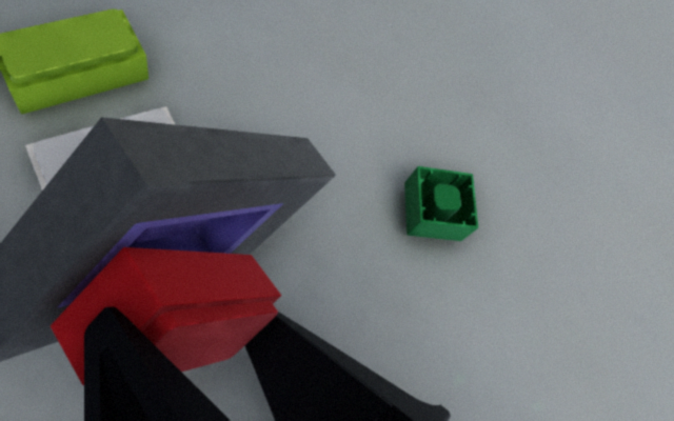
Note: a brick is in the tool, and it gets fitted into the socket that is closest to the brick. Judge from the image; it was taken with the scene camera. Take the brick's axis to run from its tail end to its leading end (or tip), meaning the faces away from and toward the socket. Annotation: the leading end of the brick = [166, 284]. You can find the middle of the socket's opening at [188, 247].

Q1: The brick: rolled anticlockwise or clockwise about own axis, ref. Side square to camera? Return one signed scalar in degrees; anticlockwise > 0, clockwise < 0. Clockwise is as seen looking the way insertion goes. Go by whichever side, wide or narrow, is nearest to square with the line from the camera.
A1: 32
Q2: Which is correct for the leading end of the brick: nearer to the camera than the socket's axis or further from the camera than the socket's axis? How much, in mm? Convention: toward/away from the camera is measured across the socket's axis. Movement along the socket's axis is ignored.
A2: 4.5 mm nearer
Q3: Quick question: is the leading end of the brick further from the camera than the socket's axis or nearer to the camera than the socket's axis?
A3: nearer
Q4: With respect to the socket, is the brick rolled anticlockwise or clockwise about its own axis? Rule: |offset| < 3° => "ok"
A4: clockwise
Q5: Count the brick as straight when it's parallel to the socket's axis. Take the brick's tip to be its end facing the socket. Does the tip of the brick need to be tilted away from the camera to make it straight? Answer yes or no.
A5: no
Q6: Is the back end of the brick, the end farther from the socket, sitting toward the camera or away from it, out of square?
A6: Toward the camera
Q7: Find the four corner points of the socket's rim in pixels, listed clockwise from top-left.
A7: [146, 228], [270, 209], [216, 260], [81, 296]
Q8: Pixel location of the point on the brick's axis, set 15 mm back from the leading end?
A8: [191, 322]
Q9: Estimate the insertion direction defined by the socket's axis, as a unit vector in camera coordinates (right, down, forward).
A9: [-0.59, -0.78, 0.19]
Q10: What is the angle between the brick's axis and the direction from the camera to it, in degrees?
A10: 67
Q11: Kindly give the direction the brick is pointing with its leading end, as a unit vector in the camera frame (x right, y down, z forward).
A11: [-0.61, -0.72, 0.32]
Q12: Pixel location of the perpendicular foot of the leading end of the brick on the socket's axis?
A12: [201, 266]
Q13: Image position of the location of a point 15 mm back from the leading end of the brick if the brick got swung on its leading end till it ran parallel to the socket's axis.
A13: [192, 324]
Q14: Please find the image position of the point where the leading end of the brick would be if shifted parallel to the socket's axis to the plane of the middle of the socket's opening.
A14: [153, 264]
